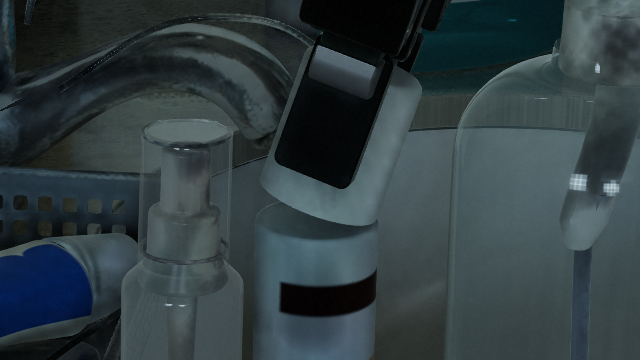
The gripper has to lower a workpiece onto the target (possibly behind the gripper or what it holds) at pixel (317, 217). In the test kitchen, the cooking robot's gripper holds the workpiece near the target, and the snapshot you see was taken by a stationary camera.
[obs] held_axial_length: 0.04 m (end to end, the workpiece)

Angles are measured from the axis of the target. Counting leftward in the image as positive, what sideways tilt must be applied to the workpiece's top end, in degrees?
17.1°
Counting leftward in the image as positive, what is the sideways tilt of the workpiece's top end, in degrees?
-17.1°
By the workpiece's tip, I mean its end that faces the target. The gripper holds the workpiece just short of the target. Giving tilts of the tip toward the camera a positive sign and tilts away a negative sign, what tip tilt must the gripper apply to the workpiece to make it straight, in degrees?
-2.1°
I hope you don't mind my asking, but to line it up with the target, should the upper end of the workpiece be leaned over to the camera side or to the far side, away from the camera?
Camera side
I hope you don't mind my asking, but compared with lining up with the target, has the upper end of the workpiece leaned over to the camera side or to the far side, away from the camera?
Far side
